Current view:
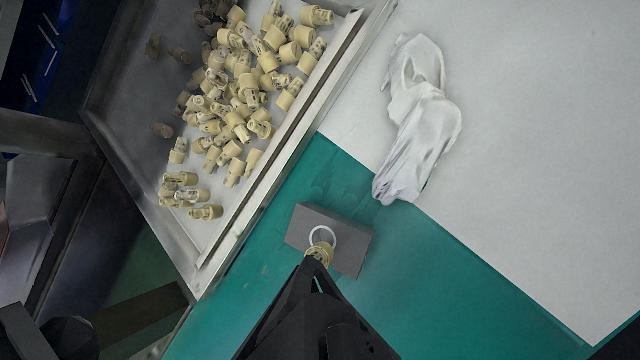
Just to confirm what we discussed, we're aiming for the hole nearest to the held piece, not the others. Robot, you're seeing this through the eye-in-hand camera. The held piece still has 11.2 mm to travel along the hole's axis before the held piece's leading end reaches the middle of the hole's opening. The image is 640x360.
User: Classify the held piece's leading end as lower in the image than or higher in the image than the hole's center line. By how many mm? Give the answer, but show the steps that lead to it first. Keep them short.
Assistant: Leading end at [323, 251], hole at [322, 239]
Gap along the axis ≈ 11.2 mm
Pushed straight in, it lands at [327, 248]
Its miss has a component of 8.3 px down in the image
Scale that way ≈ 1.03 px/mm
Offset = 8.3 / 1.03 = 8.1 mm
Answer: Lower, 8.1 mm
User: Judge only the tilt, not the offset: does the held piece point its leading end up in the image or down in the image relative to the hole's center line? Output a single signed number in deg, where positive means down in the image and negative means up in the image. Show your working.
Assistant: Leading end at [323, 251]
10 mm back along its center line: [319, 255]
If it were straight, that would be at [319, 255]
The difference has a component of 0.6 px down in the image
At about 1.16 px/mm, that's 0.6 / 1.16 = 0.5 mm
Its rear end leans asin(0.5 / 10) = 3° that way, so its leading end points up in the image
Answer: -3
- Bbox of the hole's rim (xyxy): [311, 227, 333, 251]
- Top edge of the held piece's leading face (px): [323, 240]
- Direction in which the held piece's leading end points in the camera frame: [0.31, 0.00, 0.95]
